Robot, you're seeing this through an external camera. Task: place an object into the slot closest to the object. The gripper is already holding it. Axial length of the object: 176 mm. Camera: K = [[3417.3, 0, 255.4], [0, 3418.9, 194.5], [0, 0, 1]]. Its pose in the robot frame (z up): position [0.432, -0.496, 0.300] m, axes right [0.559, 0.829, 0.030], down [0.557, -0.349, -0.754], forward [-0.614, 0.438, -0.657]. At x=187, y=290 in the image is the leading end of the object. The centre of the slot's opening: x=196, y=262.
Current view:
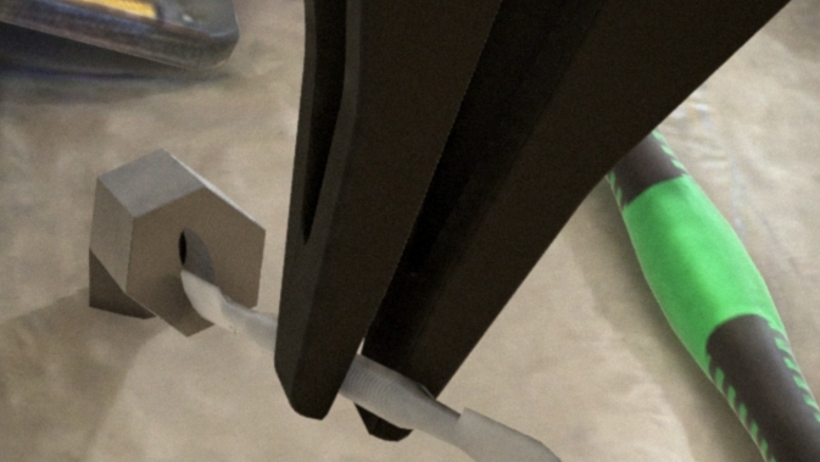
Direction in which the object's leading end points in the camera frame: [-0.18, -0.05, 0.98]
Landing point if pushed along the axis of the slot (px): x=186, y=290
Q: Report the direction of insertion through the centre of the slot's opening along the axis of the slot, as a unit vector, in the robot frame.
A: [-0.76, 0.34, -0.55]
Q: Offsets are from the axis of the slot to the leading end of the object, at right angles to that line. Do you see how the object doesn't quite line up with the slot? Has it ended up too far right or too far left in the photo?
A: It's ended up too far left.
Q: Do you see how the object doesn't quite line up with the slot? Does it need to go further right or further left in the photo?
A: It needs to go further right.
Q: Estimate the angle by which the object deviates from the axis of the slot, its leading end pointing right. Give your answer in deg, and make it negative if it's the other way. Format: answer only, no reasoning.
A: -1
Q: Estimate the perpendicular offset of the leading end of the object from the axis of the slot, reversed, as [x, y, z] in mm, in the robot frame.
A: [-1.1, 2.1, 2.8]
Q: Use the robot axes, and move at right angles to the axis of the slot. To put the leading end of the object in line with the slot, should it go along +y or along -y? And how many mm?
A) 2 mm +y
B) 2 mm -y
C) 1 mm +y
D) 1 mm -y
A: A
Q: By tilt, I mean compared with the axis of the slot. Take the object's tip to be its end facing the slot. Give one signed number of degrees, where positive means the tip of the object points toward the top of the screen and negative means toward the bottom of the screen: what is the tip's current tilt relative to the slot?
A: -4
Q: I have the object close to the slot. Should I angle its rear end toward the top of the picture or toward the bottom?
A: Bottom
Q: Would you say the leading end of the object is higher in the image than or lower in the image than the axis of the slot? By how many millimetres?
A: 3 mm lower
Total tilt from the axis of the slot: 4°
